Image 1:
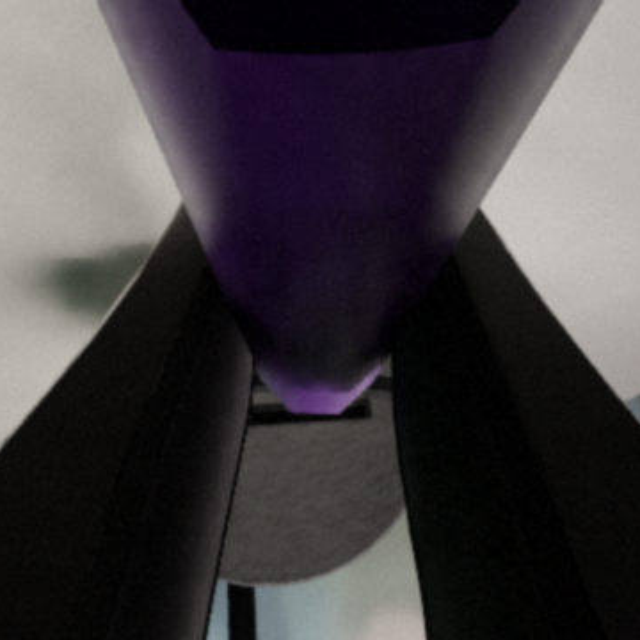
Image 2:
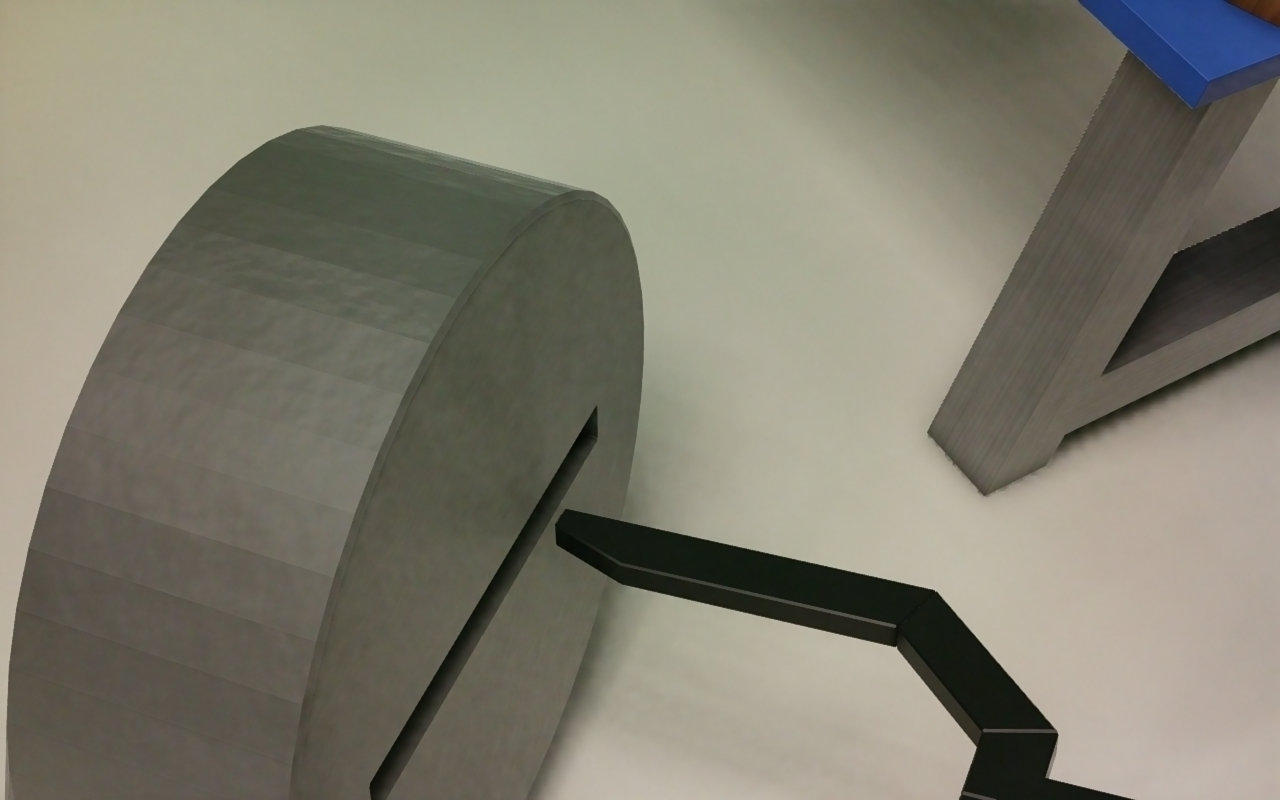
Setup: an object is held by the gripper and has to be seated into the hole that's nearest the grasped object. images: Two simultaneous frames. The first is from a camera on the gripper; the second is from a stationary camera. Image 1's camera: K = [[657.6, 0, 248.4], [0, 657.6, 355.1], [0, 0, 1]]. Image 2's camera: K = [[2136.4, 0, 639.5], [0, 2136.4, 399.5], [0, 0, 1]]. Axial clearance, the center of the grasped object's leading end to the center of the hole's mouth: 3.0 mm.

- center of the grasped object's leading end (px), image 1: (312, 415)
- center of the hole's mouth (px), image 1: (264, 414)
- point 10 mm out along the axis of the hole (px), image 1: (262, 408)
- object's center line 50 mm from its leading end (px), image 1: (313, 395)
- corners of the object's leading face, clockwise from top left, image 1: (211, 405), (416, 414), (416, 426), (210, 417)
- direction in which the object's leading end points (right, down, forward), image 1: [0.09, 0.20, 0.98]
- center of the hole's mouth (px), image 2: (494, 596)
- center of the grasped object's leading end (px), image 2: (462, 679)
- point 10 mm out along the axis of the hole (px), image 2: (561, 617)
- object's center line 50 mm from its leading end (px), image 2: (832, 771)
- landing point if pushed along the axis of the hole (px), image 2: (441, 672)
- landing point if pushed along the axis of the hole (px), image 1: (311, 417)
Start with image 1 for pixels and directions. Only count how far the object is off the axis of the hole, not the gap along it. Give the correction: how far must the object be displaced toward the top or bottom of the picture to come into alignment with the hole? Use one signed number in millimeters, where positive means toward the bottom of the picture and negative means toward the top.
-1.3 mm
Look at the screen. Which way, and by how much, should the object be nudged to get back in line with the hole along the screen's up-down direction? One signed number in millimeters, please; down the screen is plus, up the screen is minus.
-1.3 mm
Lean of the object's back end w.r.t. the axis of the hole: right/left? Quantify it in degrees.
left, 1 deg
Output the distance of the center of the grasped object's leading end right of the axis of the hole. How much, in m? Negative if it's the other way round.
0.0163
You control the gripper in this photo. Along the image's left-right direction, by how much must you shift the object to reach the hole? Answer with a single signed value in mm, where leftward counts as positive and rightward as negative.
+16.3 mm
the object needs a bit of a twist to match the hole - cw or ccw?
ccw
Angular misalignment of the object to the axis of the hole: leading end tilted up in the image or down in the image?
up
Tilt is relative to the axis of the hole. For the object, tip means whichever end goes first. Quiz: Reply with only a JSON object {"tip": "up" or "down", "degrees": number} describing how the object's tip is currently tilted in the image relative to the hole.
{"tip": "up", "degrees": 5}
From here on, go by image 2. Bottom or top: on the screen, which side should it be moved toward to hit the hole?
top
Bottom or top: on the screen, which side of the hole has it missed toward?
bottom
